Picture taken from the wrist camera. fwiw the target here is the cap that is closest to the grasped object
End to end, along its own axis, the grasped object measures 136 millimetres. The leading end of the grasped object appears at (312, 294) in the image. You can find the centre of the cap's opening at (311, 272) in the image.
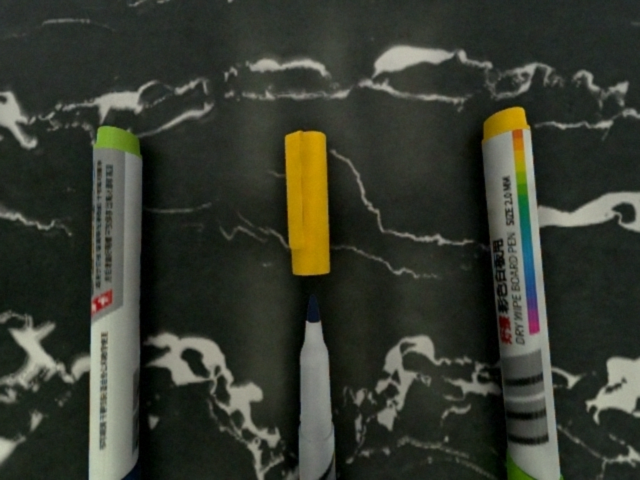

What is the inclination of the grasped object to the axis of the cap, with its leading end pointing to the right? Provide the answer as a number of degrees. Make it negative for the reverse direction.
0.8
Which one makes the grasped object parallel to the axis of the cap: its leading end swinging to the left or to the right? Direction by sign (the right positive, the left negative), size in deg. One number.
-0.8
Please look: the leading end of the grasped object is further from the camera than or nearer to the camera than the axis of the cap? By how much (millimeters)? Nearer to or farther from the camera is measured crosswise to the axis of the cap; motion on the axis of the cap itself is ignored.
Hard to tell from this view: somewhere between 3.0 mm nearer and 7.0 mm further. I'd look again from closer, or from another side.
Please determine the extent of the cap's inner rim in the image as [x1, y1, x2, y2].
[295, 270, 327, 274]
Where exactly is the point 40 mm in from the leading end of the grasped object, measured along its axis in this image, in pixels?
(316, 438)
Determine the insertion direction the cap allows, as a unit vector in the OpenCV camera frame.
[-0.04, -1.00, 0.04]
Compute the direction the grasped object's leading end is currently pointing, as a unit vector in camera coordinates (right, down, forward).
[-0.03, -1.00, 0.05]
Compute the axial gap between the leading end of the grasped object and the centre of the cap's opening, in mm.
6.4 mm
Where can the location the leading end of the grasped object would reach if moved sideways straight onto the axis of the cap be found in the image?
(312, 294)
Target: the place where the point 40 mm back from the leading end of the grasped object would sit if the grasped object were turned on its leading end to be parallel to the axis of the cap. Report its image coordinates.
(318, 436)
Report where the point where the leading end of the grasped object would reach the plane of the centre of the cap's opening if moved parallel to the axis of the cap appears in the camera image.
(311, 272)
